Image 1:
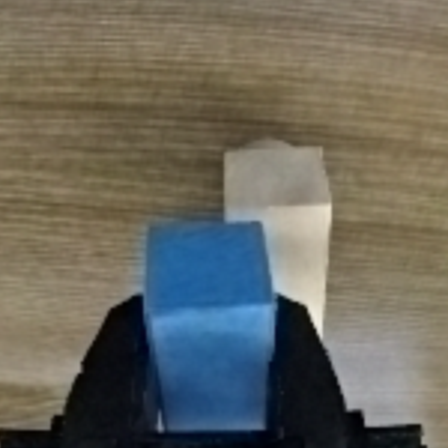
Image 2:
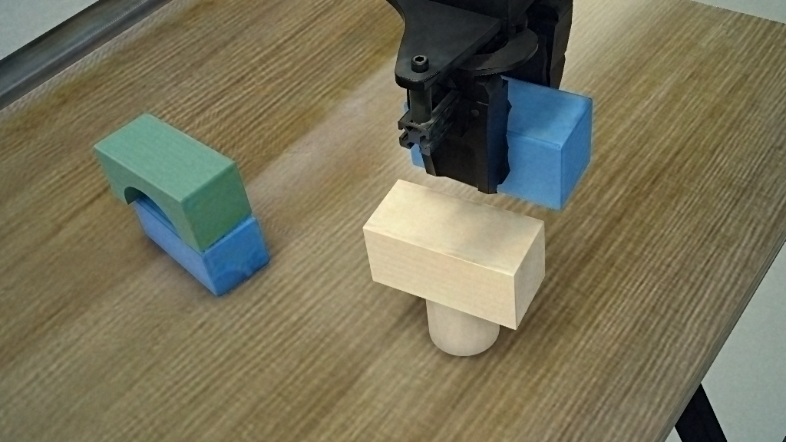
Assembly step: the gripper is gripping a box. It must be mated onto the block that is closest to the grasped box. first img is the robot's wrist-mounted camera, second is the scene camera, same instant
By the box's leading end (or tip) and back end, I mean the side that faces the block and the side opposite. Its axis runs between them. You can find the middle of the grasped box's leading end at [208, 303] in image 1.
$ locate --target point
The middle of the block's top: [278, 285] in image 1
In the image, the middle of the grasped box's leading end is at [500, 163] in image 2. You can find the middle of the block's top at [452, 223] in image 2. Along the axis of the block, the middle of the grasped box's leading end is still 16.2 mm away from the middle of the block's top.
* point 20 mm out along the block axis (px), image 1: [282, 335]
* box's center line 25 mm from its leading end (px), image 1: [208, 375]
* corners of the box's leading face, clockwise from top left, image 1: [146, 221], [263, 218], [257, 368], [165, 370]
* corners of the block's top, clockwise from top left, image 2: [398, 177], [547, 221], [513, 276], [359, 226]
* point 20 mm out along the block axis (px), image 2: [449, 182]
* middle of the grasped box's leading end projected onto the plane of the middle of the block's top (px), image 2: [501, 196]
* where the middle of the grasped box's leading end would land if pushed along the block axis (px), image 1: [209, 263]
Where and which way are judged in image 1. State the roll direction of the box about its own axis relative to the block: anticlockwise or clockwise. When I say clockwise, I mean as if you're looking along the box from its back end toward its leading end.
clockwise
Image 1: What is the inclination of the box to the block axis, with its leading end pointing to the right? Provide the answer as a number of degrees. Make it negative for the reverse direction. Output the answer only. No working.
-1.2
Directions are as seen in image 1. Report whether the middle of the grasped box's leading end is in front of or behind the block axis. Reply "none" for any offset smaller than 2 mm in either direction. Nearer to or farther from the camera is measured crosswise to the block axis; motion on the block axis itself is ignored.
in front
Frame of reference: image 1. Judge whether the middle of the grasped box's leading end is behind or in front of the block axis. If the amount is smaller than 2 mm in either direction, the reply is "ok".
in front
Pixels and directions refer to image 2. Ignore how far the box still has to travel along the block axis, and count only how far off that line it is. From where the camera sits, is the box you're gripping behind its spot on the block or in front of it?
Behind
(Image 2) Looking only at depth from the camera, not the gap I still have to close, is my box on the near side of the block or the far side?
It's on the far side.
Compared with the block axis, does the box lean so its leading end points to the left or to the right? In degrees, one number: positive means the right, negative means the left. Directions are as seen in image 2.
0.8
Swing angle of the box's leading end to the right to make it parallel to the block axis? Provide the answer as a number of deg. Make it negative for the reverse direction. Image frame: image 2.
-0.8
